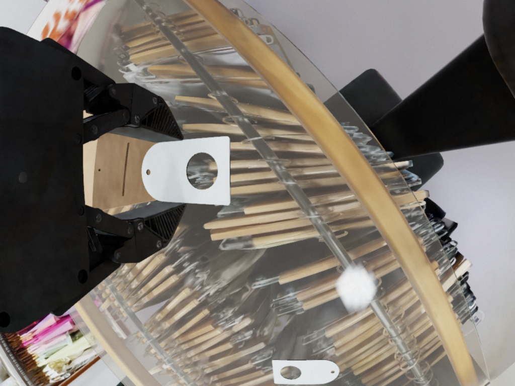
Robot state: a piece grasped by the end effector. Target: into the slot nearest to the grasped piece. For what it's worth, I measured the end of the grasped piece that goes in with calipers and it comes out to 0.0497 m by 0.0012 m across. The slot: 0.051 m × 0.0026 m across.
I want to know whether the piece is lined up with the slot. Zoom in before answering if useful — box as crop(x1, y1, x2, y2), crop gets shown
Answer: crop(100, 60, 270, 230)
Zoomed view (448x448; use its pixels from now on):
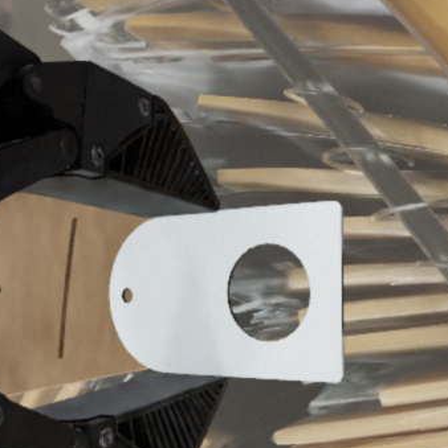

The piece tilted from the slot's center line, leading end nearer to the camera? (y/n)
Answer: no

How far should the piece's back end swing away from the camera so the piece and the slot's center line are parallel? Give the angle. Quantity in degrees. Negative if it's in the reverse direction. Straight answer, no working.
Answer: 8

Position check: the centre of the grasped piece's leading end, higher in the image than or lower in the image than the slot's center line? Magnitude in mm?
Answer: 0.2 mm higher

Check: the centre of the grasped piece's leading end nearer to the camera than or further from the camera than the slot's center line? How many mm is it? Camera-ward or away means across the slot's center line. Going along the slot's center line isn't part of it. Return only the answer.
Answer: 0.3 mm nearer

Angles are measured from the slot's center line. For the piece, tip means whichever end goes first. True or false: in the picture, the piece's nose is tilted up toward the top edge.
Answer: False

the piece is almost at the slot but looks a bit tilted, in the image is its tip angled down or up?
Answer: its tip is angled down.
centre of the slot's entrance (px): (66, 288)
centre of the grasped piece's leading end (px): (110, 296)
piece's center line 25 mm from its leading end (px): (164, 294)
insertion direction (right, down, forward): [-0.97, -0.18, 0.19]
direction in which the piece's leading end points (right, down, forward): [-0.95, -0.03, 0.32]
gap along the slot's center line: 21.7 mm
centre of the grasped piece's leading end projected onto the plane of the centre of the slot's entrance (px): (65, 287)
